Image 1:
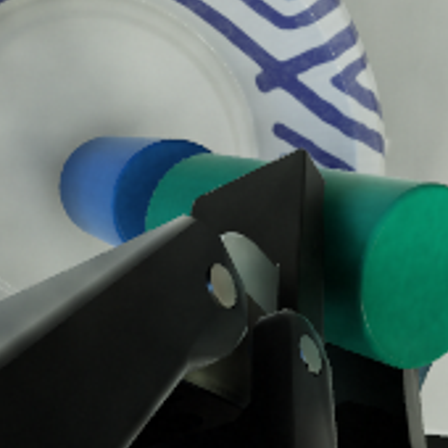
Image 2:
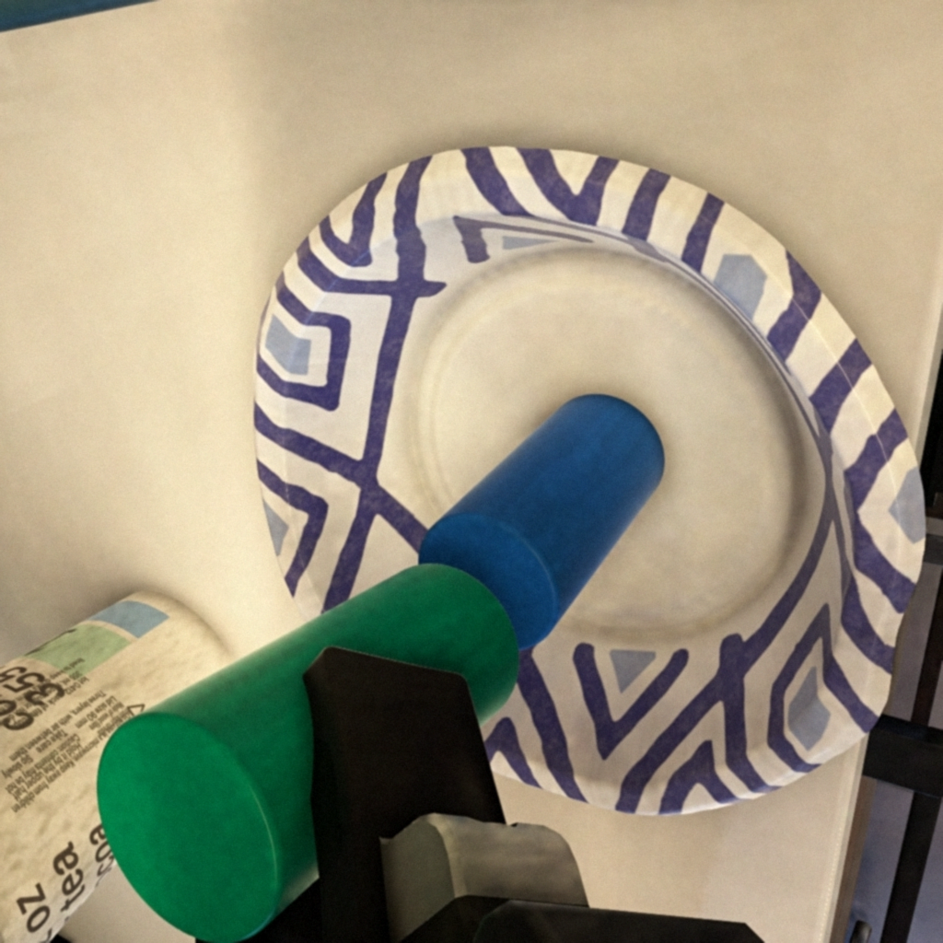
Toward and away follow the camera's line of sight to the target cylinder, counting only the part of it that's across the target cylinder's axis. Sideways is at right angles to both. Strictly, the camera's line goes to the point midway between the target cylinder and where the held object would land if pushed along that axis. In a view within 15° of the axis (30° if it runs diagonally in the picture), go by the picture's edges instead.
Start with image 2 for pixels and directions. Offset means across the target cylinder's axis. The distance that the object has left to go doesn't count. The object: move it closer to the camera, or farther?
Farther
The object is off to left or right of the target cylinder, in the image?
Right
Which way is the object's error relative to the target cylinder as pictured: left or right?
Right
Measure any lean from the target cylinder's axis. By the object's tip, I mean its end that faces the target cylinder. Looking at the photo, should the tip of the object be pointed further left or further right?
It should be pointed further left.
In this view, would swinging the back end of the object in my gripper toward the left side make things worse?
Yes
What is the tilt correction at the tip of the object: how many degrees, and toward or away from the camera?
10.7° toward the camera
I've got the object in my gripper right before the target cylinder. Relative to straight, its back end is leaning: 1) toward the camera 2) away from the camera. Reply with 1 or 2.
1
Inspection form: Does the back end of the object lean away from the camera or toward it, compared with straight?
The back end leans 10.7° toward the camera.
